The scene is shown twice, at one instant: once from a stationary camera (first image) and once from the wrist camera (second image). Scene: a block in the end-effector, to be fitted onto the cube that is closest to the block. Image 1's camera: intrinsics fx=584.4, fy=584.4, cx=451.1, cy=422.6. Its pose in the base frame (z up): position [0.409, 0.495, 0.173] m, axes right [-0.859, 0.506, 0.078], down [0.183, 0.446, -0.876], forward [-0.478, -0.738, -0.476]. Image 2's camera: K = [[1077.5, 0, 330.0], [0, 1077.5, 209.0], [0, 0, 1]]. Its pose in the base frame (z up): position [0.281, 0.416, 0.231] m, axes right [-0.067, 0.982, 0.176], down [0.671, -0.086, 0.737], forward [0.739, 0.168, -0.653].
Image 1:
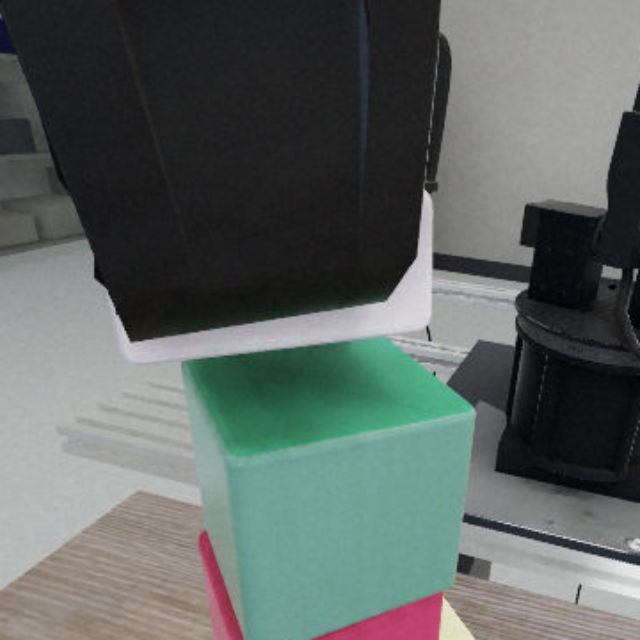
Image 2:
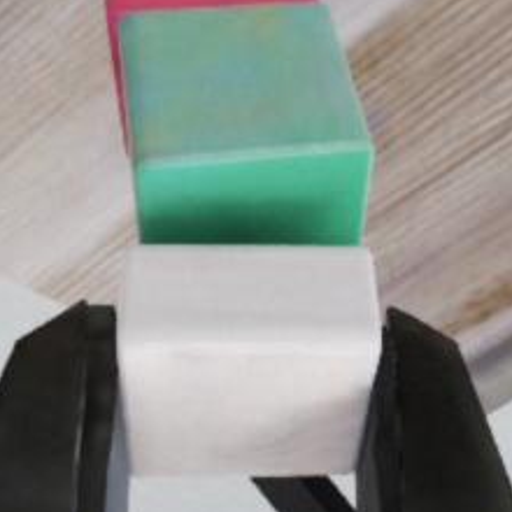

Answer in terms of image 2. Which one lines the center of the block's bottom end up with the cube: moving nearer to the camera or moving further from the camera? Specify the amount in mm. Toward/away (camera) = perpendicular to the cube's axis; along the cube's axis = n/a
Nearer, 6.0 mm
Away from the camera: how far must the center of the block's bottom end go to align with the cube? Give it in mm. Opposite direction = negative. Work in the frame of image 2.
-6.0
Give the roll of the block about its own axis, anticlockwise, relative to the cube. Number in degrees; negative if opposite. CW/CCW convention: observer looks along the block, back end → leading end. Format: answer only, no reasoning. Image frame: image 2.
-1
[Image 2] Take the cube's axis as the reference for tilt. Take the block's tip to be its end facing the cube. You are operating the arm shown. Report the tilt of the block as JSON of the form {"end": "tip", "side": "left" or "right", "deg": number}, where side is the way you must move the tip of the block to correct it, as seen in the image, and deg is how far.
{"end": "tip", "side": "left", "deg": 6}
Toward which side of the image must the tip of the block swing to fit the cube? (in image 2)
Left
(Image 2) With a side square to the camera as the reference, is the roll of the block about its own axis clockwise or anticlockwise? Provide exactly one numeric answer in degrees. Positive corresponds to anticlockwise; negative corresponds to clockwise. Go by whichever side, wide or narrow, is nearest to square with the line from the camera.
-2
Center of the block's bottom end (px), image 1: (263, 319)
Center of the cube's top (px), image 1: (322, 379)
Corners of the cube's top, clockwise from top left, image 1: (176, 352), (381, 328), (484, 409), (225, 462)
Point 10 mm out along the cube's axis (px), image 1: (320, 302)
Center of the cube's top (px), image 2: (254, 236)
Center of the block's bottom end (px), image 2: (244, 315)
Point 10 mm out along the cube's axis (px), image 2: (265, 297)
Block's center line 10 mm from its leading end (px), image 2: (245, 381)
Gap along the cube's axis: 7.8 mm
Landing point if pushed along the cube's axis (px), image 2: (237, 268)
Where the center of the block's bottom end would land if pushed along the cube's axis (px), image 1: (267, 379)
